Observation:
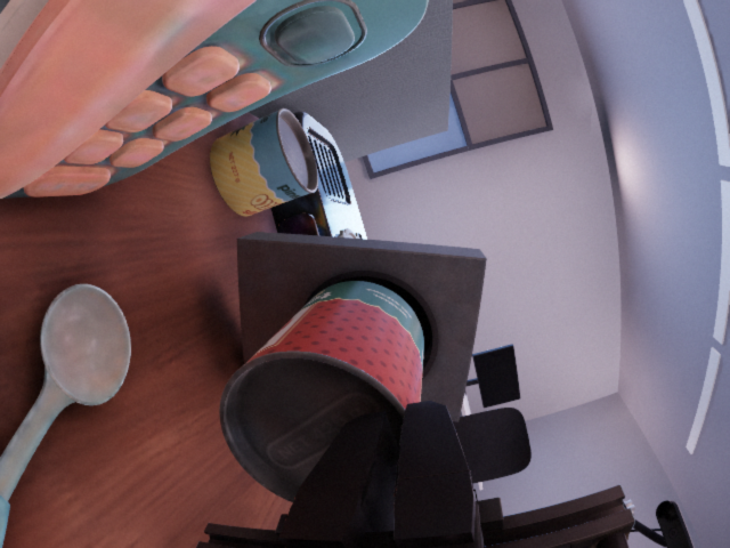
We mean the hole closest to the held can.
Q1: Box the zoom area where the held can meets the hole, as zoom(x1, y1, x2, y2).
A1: zoom(210, 140, 530, 460)
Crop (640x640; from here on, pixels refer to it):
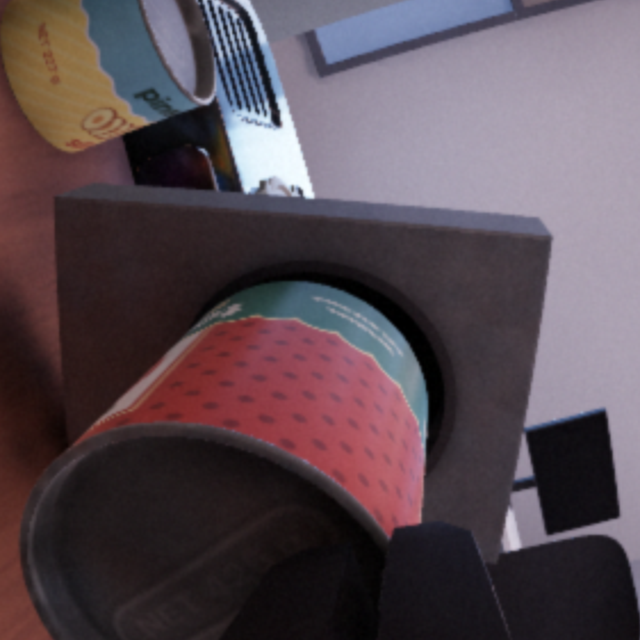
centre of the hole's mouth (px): (312, 399)
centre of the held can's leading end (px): (298, 405)
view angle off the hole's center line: 26°
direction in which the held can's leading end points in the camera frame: [0.17, -0.23, 0.96]
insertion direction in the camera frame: [0.16, -0.25, 0.95]
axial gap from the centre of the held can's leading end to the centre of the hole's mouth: 0.0051 m
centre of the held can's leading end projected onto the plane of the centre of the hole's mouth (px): (301, 396)
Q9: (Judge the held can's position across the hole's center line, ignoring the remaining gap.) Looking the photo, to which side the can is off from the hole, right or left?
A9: Left
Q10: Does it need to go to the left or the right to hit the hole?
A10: right
